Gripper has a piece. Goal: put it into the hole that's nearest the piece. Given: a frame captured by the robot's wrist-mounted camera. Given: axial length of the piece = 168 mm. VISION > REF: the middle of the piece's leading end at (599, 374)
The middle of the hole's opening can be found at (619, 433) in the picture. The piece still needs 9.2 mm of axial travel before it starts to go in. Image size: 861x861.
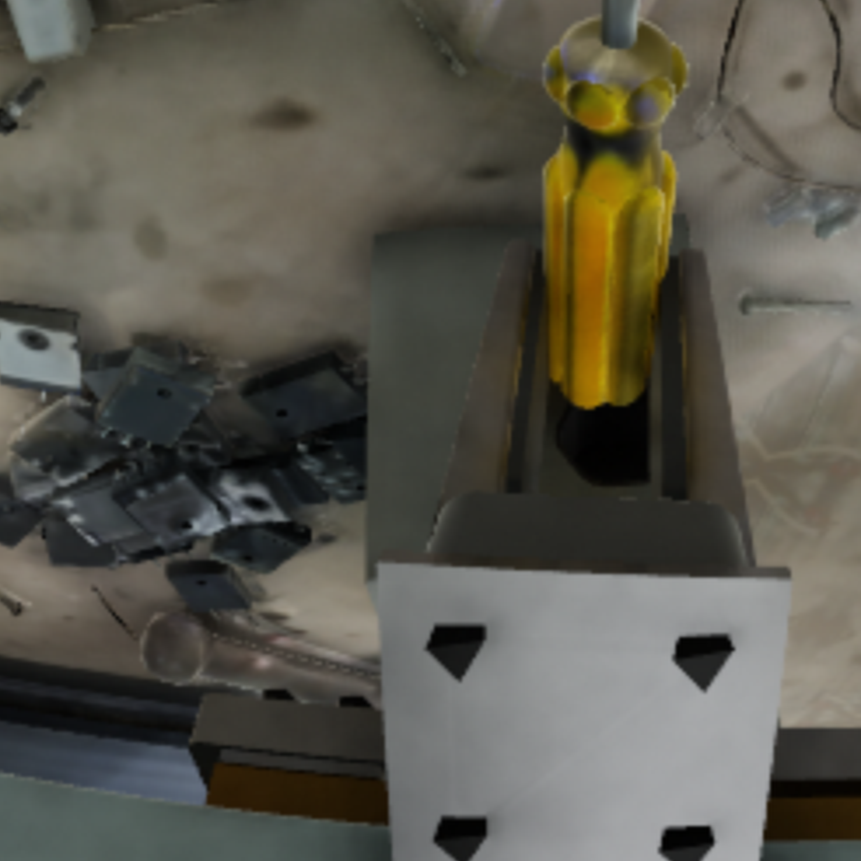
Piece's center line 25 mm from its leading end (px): (604, 276)
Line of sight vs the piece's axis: 37°
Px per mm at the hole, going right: 5.8
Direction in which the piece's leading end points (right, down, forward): [-0.05, 0.63, 0.77]
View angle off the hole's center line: 33°
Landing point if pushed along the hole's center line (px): (599, 404)
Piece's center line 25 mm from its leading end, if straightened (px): (602, 278)
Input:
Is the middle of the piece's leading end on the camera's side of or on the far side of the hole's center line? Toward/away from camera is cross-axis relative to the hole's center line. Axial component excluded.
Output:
Far side
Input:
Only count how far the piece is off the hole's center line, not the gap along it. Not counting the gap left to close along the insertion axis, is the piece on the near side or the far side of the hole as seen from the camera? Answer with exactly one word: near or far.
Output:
far
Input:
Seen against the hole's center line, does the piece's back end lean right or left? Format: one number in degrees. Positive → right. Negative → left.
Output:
+1
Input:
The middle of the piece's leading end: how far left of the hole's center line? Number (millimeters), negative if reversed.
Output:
+3.8
